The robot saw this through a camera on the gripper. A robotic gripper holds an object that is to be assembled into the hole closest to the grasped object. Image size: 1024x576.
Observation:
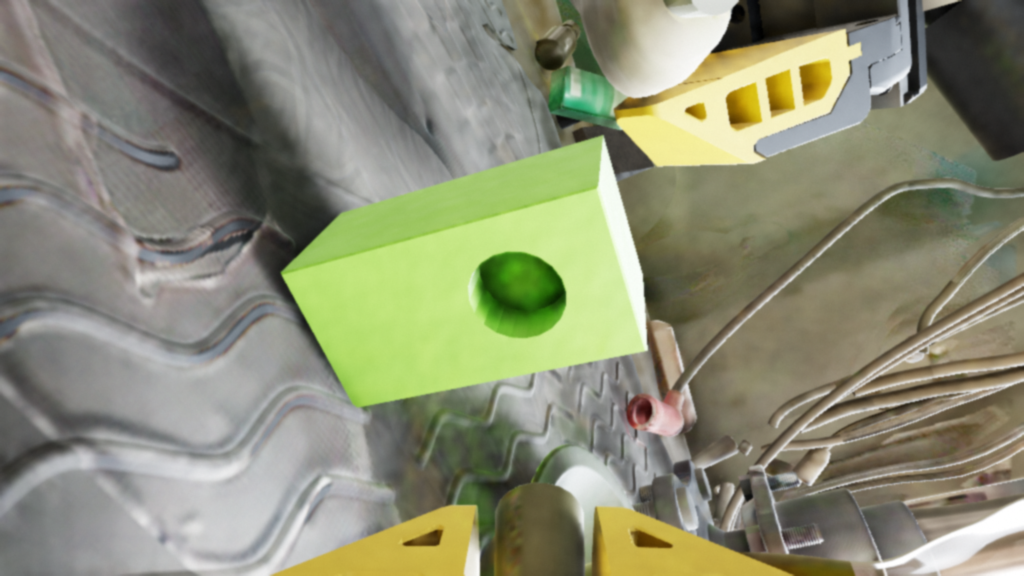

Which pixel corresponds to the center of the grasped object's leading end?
(539, 514)

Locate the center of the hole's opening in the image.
(516, 296)

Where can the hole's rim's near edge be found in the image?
(524, 252)

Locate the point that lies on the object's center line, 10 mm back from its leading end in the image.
(539, 567)

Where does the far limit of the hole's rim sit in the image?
(509, 337)

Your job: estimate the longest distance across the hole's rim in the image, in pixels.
98 px

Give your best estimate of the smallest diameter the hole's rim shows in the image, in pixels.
85 px

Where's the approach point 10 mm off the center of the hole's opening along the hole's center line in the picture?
(508, 323)

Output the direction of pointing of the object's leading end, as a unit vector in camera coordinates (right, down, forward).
[0.03, -0.44, 0.89]

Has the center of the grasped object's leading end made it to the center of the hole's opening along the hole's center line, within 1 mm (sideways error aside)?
No

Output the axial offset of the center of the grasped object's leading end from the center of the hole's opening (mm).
34.5 mm

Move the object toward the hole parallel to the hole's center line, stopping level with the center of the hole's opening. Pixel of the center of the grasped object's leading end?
(557, 382)

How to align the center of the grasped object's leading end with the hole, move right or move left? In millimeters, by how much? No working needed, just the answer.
Left, 11.4 mm

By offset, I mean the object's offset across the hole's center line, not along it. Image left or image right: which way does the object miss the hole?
Image right

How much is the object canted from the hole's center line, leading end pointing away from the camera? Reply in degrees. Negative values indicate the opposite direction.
3.2

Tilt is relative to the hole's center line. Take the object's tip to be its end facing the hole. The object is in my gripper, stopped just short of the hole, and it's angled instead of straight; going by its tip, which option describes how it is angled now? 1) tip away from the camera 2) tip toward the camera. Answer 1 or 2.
1

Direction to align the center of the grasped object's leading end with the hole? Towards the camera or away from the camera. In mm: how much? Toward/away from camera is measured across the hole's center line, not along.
Towards, 18.0 mm

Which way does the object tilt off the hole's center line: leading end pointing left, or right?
Left

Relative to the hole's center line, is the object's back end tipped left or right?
Right

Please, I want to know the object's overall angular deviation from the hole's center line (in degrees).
7.0°
